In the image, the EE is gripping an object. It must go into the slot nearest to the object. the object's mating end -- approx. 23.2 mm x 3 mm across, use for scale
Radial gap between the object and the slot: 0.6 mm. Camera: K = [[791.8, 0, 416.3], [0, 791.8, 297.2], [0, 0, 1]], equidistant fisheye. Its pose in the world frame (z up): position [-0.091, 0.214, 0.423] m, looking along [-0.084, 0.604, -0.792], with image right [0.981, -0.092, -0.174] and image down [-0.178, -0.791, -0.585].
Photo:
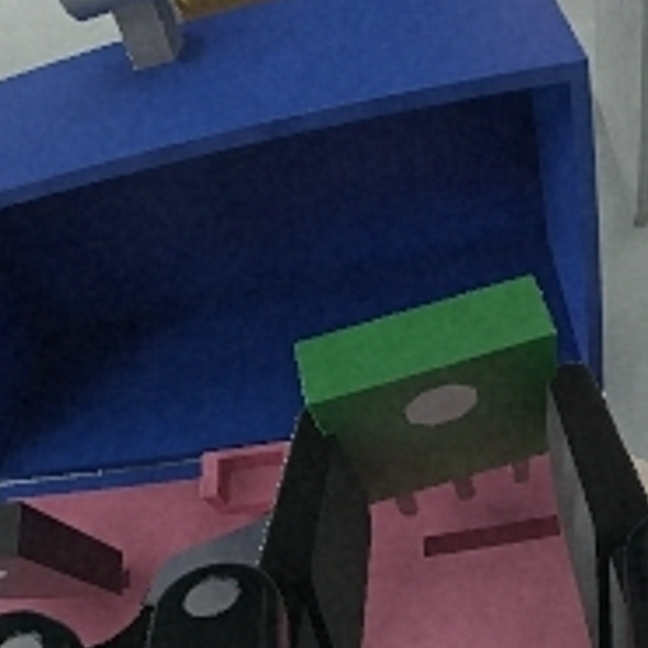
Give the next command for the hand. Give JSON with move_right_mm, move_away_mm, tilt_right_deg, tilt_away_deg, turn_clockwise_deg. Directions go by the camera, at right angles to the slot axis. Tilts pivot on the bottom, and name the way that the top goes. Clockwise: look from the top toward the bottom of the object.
{"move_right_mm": 2.1, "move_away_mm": -5.9, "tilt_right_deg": -1, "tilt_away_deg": 2, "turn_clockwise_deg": 8}
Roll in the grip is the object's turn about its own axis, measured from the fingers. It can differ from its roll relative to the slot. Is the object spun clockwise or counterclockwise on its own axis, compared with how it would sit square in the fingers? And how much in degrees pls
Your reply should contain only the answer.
9° counterclockwise
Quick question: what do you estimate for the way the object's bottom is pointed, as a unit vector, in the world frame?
[-0.02, 0.03, -1.00]
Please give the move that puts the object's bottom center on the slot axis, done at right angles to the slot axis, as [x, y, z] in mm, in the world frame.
[3.0, -5.5, 0.0]
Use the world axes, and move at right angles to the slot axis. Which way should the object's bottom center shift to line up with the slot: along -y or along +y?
-y
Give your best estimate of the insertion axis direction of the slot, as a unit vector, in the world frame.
[0.00, 0.00, -1.00]
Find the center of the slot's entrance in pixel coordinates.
(491, 536)
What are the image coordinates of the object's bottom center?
(467, 498)
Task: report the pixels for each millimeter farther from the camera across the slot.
5.2
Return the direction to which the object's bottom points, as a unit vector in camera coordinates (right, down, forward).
[0.15, 0.56, 0.81]
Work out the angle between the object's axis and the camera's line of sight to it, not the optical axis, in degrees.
21
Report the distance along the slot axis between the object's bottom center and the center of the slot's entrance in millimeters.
6.8 mm
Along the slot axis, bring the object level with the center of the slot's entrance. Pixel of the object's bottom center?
(471, 511)
